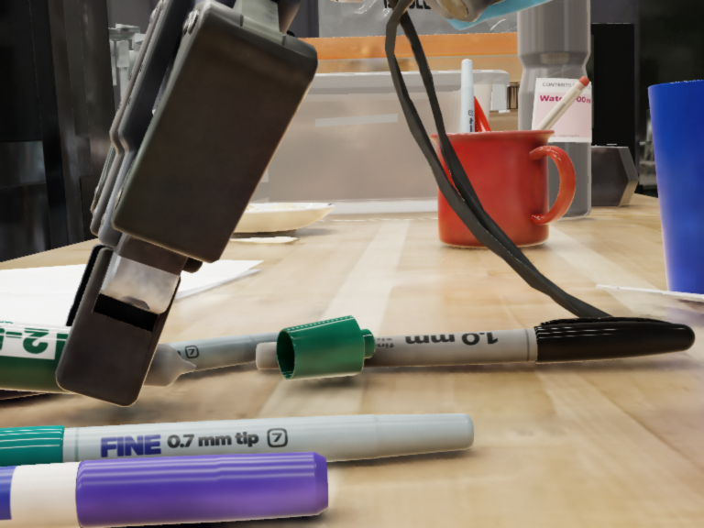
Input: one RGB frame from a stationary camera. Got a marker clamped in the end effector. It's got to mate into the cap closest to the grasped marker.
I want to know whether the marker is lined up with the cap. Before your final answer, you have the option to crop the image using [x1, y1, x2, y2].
[110, 278, 360, 528]
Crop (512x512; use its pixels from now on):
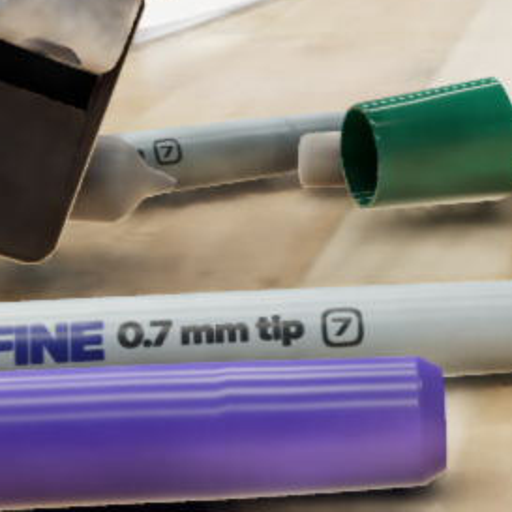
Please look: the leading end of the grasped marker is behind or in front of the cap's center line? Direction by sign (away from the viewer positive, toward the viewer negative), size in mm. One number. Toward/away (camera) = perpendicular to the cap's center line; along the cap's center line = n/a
-4.7
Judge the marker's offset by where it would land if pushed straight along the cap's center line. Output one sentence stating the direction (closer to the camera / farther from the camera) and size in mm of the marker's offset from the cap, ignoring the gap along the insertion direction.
The marker is 4.7 mm closer to the camera.
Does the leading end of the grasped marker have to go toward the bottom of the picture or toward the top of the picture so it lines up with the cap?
up
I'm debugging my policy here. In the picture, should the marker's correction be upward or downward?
Upward
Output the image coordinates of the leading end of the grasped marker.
(175, 184)
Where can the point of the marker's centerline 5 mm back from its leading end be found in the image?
(138, 180)
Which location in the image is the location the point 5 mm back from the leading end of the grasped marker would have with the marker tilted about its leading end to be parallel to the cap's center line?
(139, 188)
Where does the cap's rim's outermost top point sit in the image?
(354, 108)
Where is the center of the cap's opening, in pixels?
(359, 156)
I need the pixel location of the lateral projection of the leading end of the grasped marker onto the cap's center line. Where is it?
(165, 178)
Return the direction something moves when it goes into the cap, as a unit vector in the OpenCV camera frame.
[0.90, -0.06, 0.43]
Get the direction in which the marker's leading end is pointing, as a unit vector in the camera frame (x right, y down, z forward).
[0.94, 0.12, 0.31]
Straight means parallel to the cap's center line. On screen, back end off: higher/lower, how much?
Higher, 11°
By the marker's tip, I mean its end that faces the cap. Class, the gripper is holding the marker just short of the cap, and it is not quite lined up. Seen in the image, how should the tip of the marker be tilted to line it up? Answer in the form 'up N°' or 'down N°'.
up 11°
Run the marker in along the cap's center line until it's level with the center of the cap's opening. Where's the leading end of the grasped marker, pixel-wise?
(372, 161)
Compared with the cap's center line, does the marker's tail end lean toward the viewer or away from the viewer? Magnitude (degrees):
6 degrees away
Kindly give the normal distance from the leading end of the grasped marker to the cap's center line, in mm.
4.8
